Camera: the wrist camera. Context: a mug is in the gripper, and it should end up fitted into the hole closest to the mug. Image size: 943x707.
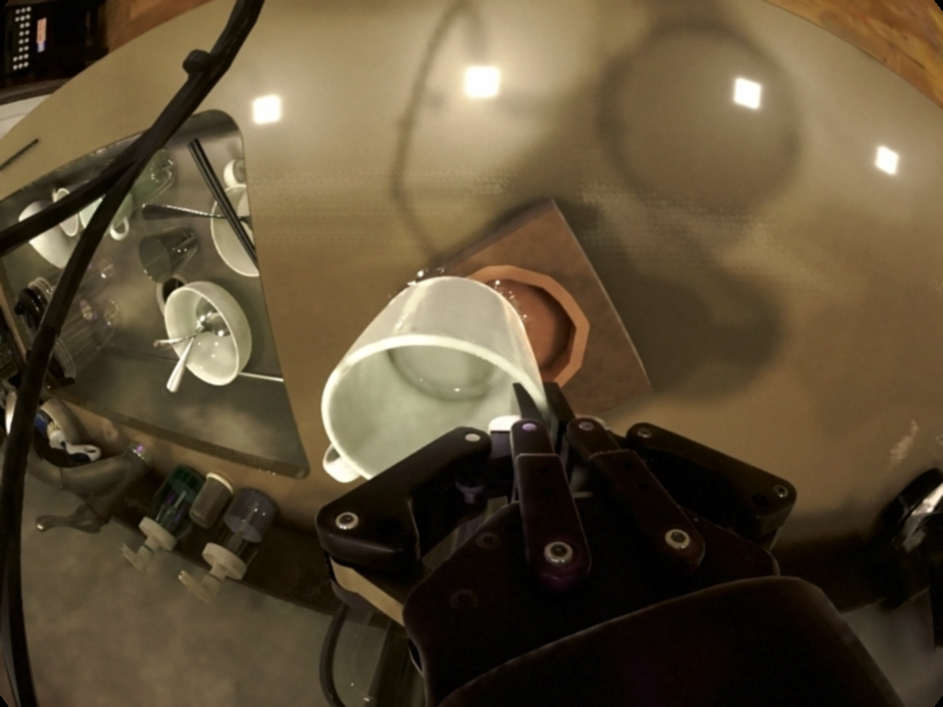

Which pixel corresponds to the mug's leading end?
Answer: (453,339)

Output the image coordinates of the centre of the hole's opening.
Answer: (509,341)

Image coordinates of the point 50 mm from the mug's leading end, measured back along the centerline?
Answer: (441,402)

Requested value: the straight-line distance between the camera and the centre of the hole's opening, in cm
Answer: 24.6 cm

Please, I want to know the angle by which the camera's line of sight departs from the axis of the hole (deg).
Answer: 30.1°

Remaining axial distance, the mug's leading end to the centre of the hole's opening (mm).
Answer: 36 mm

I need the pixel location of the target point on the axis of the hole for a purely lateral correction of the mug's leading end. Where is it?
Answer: (505,375)

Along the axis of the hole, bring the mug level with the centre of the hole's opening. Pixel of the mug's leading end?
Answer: (464,309)

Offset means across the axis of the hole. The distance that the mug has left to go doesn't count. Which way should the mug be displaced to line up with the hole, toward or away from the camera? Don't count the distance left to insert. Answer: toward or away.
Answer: away

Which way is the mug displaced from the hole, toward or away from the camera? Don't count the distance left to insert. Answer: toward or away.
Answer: toward

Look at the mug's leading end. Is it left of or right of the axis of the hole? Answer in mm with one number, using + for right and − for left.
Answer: -31

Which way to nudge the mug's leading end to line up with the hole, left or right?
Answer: right

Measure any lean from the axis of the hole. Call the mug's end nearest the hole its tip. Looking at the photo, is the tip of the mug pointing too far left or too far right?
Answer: It's pointing too far left.

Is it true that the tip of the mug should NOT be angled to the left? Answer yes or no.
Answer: yes

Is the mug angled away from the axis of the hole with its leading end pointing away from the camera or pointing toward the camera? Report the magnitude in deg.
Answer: toward, 1.7°

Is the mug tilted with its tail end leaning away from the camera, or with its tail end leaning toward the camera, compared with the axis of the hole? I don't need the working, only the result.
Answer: away
